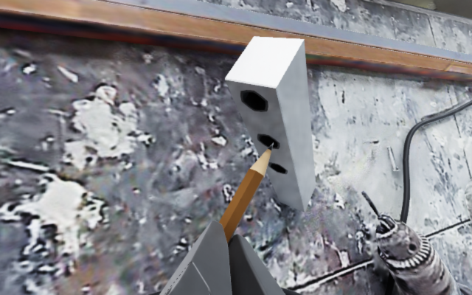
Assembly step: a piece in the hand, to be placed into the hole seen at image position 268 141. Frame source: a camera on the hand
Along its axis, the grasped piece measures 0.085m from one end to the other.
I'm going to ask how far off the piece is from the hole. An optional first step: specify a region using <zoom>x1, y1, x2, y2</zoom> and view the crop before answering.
<zoom>220, 80, 370, 230</zoom>
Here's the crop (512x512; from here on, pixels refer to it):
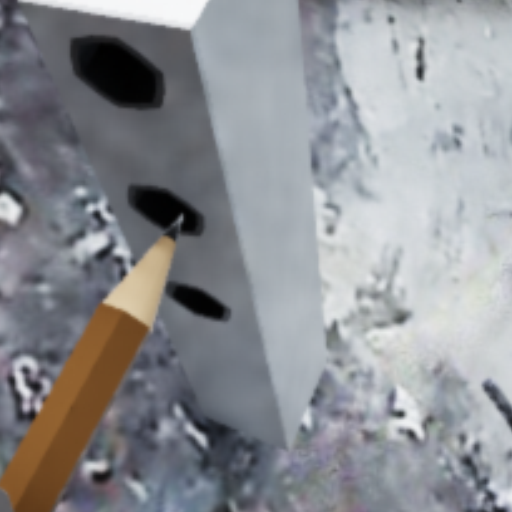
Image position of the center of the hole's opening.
(165, 210)
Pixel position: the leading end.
(183, 213)
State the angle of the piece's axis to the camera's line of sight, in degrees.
69.8
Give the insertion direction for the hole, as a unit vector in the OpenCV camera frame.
[0.47, -0.81, 0.35]
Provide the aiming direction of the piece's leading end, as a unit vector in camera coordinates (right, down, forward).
[0.50, -0.83, 0.25]
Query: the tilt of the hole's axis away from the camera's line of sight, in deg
64.7
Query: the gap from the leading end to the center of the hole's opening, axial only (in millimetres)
6.1
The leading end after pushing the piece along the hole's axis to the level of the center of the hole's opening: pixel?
(204, 173)
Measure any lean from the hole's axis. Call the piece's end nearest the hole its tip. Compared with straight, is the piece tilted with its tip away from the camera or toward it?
It's tilted with its tip toward the camera.
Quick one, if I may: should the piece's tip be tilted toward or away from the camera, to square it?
Away
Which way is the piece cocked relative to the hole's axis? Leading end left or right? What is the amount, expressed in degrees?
1.1° right
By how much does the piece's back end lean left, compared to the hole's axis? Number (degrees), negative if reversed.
1.1
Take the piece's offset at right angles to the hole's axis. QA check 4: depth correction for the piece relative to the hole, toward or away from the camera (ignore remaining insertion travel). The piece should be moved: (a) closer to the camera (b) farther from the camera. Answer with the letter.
b
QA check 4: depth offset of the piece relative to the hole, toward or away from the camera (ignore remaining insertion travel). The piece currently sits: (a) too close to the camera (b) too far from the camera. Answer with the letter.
a
